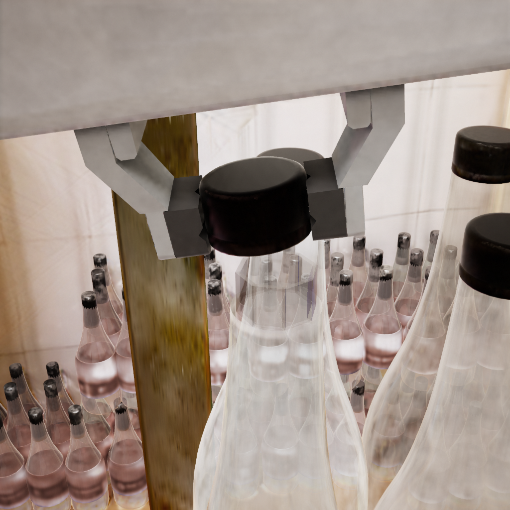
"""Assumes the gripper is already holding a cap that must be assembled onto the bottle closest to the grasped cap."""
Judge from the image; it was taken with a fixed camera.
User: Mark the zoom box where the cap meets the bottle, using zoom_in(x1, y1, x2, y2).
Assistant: zoom_in(160, 150, 350, 340)
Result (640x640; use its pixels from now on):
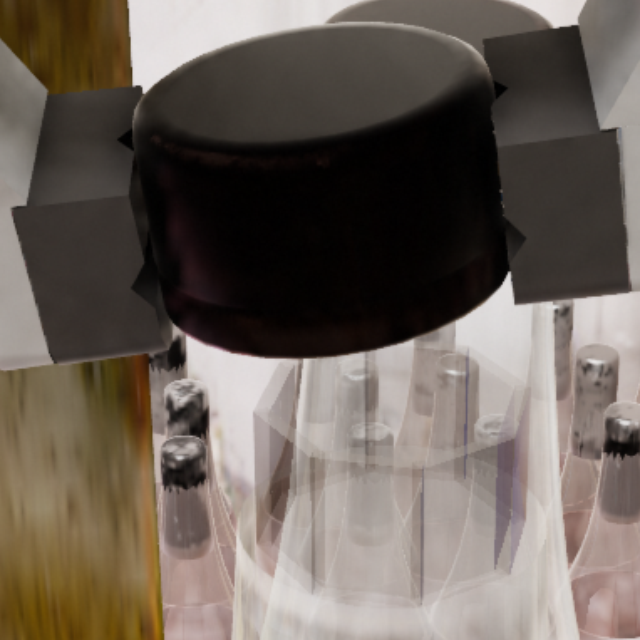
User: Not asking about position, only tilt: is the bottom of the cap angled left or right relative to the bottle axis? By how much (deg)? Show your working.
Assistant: Bottom at (337, 275)
10 mm back along its center line: (321, 167)
If it were straight, that would be at (336, 165)
The difference has a component of 15.6 px left
At about 12.11 px/mm, that's 15.6 / 12.11 = 1.3 mm
Its tail end leans asin(1.3 / 10) = 7° that way, so its bottom points right
So: right, 7°
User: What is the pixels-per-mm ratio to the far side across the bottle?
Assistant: 5.5
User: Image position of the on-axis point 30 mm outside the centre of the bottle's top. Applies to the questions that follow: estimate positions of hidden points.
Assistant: (395, 73)
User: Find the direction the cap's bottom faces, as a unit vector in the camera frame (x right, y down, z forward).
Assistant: [0.14, 0.88, 0.46]
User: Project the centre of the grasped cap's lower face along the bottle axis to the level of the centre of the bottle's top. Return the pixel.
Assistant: (338, 400)
